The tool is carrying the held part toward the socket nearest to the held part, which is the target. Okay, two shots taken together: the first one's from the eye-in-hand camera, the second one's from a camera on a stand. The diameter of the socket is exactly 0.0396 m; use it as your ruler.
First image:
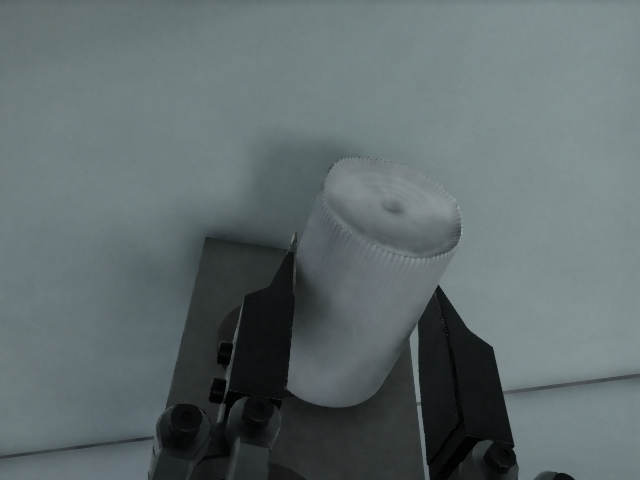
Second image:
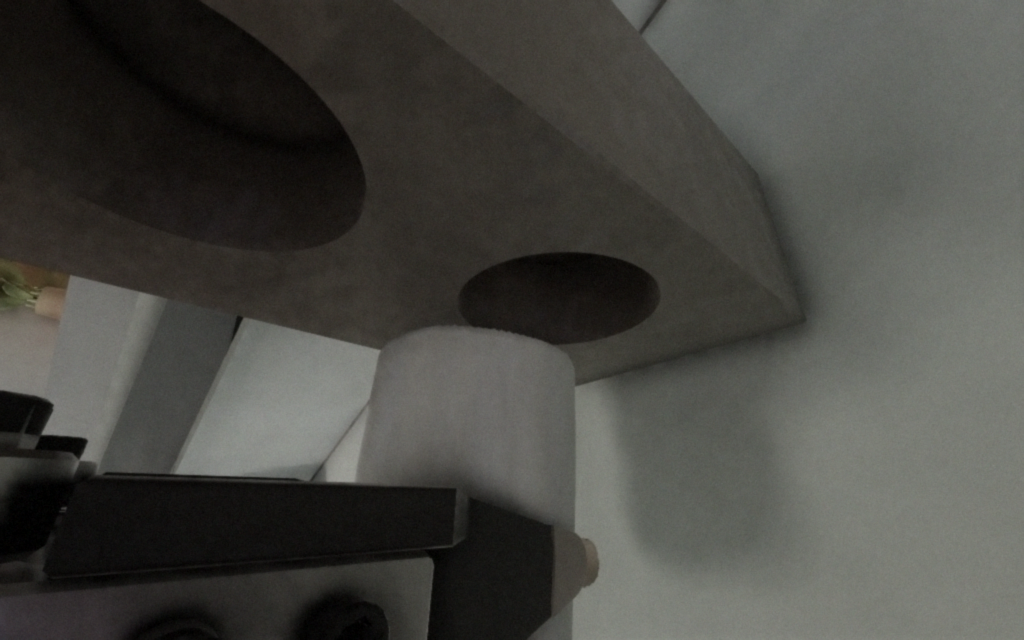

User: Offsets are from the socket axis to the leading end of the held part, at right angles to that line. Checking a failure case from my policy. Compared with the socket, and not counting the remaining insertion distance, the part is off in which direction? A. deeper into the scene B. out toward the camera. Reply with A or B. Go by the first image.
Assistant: B

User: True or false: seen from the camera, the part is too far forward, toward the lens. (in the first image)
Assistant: True

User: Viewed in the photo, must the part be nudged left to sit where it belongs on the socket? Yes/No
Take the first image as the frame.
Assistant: Yes

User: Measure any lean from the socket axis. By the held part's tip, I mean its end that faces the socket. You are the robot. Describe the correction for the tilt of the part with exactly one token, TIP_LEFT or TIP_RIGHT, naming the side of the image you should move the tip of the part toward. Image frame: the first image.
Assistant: TIP_RIGHT

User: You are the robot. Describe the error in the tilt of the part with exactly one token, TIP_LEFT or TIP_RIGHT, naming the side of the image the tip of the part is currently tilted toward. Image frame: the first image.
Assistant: TIP_LEFT
